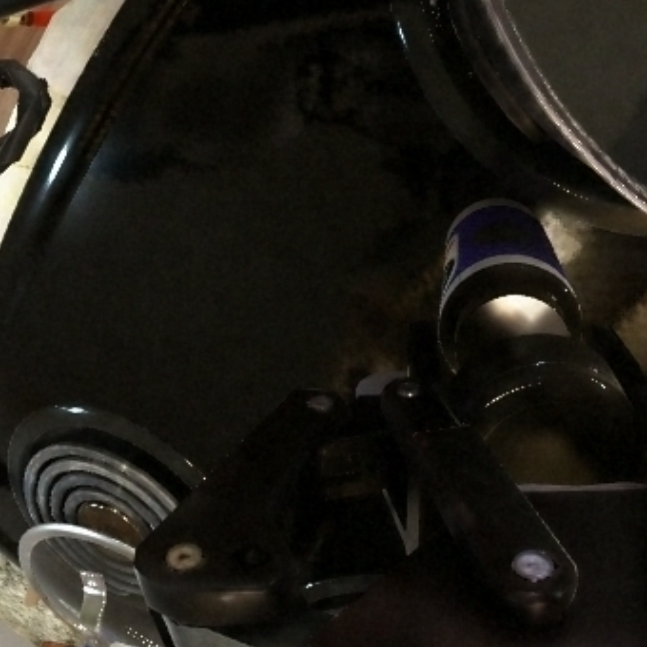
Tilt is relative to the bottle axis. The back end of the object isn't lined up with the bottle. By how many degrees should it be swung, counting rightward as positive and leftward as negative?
-5°

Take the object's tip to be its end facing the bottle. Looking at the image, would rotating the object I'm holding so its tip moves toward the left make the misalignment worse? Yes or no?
Yes

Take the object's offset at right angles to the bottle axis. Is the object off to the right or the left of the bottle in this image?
The right

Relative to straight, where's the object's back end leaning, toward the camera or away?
It's leaning away from the camera.

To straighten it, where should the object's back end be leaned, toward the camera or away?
It should be leaned toward the camera.
